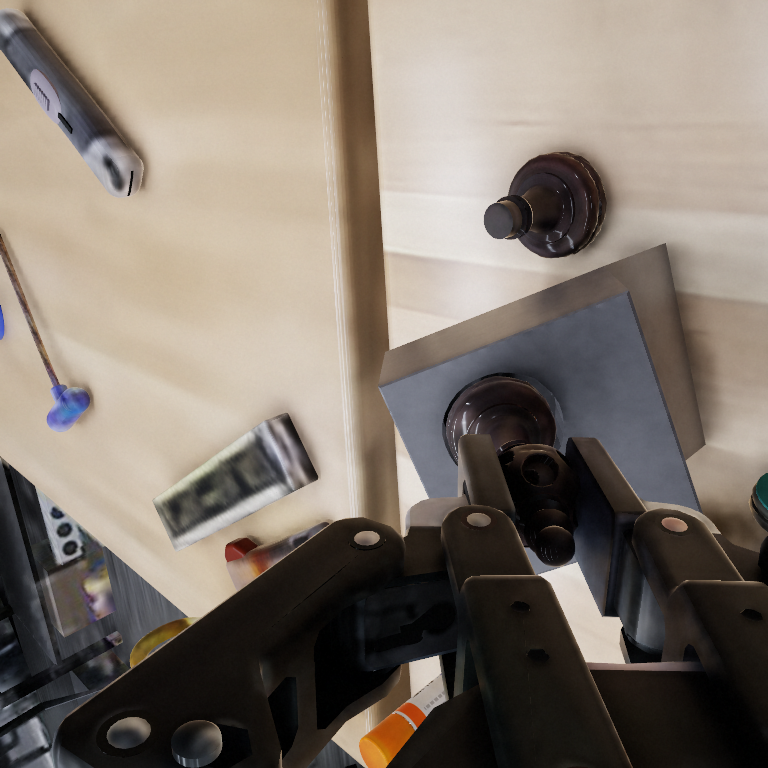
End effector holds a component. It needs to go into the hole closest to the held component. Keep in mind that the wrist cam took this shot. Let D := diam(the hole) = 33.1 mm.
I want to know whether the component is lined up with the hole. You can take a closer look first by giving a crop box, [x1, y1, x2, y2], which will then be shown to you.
[300, 310, 660, 670]
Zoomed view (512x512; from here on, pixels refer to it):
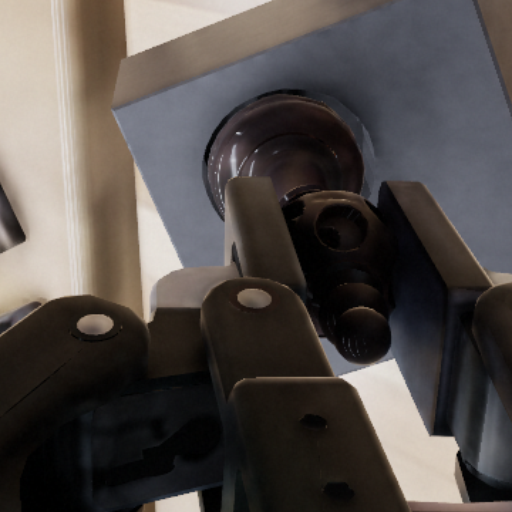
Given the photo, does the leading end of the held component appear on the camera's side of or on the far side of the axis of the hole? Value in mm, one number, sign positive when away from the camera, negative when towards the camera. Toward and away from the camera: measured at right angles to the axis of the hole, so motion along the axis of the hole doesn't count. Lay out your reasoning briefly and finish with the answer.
Leading end at (281, 164), hole at (288, 169)
Gap along the axis ≈ 4.6 mm
Pushed straight in, it lands at (280, 155)
Its miss has a component of 16.0 px towards the camera
Scale that way ≈ 4.77 px/mm
Offset = 16.0 / 4.77 = 3.4 mm
Answer: -3.4
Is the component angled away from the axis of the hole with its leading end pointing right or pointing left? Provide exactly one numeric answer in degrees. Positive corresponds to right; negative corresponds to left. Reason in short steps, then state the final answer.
Leading end at (281, 164)
50 mm back along its center line: (342, 280)
If it were straight, that would be at (309, 298)
The difference has a component of 36.1 px right
At about 7.01 px/mm, that's 36.1 / 7.01 = 5.1 mm
Its rear end leans asin(5.1 / 50) = 6° that way, so its leading end points left
Answer: -6
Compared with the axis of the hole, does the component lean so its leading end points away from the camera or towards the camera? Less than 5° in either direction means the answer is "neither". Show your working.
Leading end at (281, 164)
50 mm back along its center line: (342, 280)
If it were straight, that would be at (309, 298)
The difference has a component of 11.3 px towards the camera
At about 6.12 px/mm, that's 11.3 / 6.12 = 1.8 mm
Its rear end leans asin(1.8 / 50) = 2° that way, so its leading end points away from the camera
Answer: neither
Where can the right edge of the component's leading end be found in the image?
(356, 146)
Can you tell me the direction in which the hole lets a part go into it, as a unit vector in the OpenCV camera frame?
[0.06, -0.34, 0.94]
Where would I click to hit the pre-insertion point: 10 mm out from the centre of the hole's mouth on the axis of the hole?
(293, 191)
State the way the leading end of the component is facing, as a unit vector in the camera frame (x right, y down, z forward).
[-0.03, -0.28, 0.96]
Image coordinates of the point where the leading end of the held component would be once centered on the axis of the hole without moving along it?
(290, 179)
